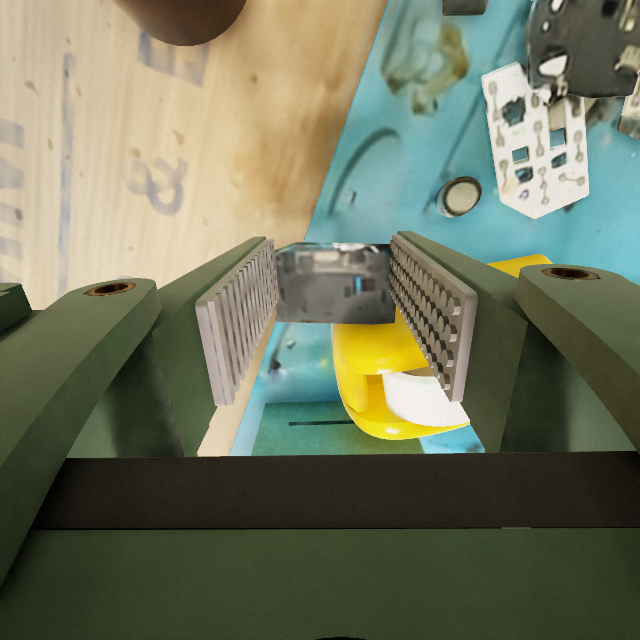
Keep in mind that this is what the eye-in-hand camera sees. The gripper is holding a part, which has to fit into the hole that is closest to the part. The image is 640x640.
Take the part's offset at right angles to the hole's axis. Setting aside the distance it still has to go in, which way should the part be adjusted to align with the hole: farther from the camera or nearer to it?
Farther
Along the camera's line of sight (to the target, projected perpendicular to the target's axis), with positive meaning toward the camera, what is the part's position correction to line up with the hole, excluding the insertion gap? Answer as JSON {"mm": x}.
{"mm": -12}
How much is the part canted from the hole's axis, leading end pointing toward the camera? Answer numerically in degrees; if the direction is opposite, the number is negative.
-9
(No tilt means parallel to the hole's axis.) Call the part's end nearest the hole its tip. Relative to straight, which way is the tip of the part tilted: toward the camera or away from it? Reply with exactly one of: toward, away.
away
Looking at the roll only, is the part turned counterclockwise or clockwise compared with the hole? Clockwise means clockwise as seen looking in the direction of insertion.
clockwise
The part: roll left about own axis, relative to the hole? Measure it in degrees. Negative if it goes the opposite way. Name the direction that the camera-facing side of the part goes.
7
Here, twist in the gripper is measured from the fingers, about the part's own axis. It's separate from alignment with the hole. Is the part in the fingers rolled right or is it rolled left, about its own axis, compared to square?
left
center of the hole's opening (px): (336, 422)
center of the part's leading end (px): (333, 323)
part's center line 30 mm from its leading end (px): (331, 251)
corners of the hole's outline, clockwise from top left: (288, 422), (385, 419), (386, 422), (288, 425)
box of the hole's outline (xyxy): [288, 419, 386, 425]
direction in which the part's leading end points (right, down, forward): [0.05, 0.86, 0.51]
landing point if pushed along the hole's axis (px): (337, 439)
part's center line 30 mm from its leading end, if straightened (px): (331, 248)
